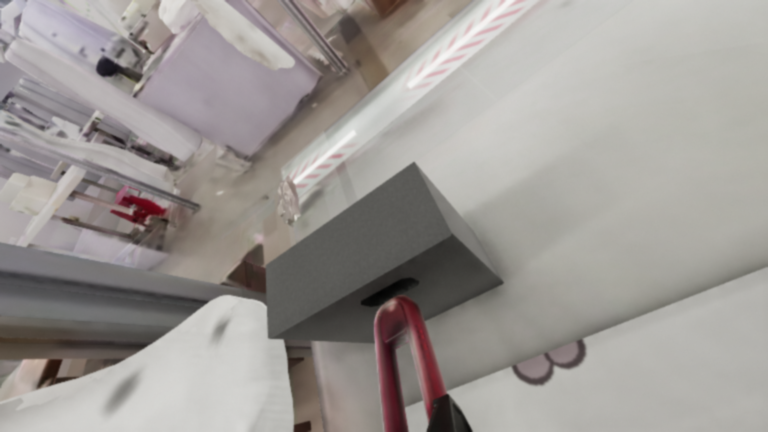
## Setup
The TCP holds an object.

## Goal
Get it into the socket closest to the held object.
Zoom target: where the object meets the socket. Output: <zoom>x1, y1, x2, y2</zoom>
<zoom>200, 172, 460, 432</zoom>
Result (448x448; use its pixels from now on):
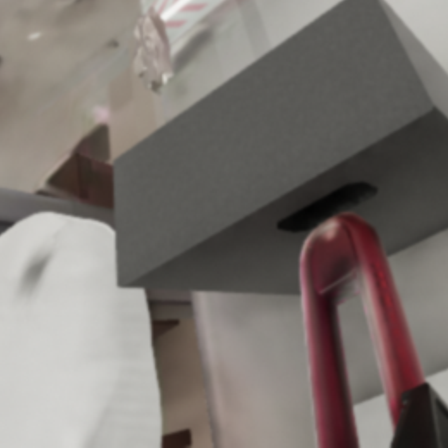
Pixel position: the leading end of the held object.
(334, 223)
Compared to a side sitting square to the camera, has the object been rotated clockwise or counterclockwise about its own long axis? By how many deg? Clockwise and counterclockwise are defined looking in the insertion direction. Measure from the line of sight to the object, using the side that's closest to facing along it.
counterclockwise, 32°
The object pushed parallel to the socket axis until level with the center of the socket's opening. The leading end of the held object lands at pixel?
(329, 207)
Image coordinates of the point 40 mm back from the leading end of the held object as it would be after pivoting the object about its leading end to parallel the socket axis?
(401, 437)
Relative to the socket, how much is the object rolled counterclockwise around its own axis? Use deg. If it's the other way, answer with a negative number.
2
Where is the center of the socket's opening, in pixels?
(327, 208)
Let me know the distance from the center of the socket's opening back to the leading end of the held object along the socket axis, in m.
0.004 m
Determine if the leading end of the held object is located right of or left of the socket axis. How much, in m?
0.000 m
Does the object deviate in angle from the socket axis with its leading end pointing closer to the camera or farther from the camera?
farther
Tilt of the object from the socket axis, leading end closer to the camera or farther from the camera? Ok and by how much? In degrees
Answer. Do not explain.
farther, 19°
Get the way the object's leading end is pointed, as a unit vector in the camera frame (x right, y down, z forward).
[-0.13, -0.57, 0.81]
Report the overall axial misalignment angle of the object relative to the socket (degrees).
20°
